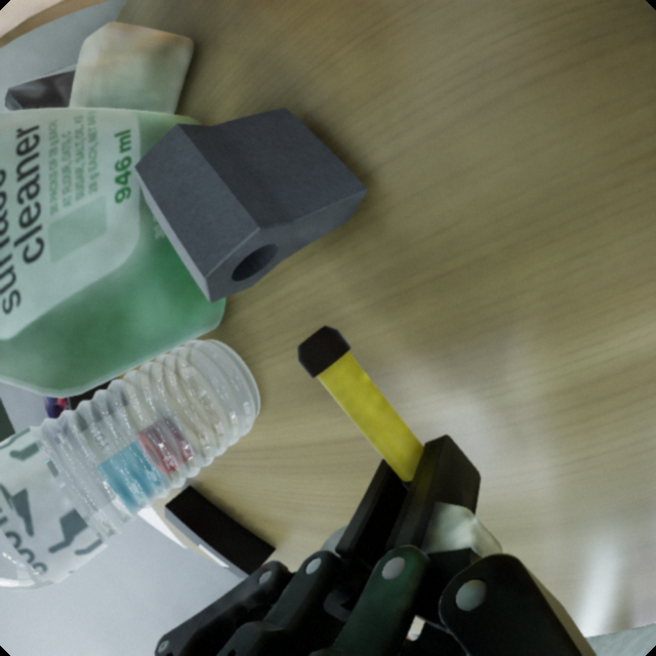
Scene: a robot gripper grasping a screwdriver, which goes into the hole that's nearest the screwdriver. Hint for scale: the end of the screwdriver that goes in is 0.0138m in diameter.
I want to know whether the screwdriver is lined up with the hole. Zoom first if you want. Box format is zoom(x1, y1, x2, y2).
zoom(220, 230, 530, 540)
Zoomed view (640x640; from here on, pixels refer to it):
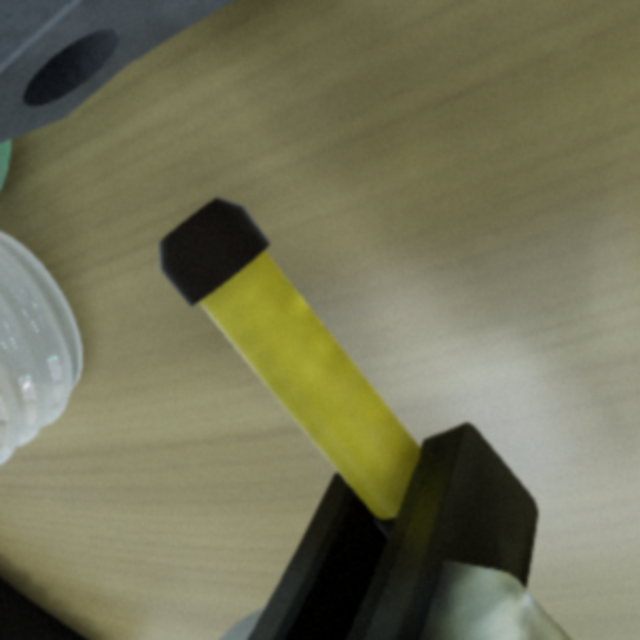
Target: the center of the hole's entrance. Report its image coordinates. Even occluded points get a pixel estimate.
(72, 69)
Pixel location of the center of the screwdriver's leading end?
(187, 220)
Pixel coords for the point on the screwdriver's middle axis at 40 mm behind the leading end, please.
(367, 445)
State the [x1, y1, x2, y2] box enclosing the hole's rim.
[23, 29, 119, 106]
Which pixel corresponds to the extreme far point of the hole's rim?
(82, 83)
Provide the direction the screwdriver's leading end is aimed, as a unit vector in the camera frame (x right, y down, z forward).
[-0.62, -0.78, 0.03]
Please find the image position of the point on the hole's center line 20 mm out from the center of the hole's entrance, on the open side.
(162, 188)
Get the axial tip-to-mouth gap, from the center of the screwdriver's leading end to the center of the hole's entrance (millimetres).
25.0 mm
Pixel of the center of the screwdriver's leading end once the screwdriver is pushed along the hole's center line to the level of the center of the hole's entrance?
(77, 76)
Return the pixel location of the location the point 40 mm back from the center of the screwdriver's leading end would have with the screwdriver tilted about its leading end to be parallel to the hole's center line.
(365, 447)
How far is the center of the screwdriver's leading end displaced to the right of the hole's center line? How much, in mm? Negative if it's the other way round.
0.0
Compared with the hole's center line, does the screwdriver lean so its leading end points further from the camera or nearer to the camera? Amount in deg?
0°
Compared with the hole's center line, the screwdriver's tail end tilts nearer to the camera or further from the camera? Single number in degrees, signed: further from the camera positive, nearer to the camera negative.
0
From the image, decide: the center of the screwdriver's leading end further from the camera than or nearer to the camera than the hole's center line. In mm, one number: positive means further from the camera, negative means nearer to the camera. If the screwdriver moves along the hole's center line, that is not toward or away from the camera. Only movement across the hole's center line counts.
4.0
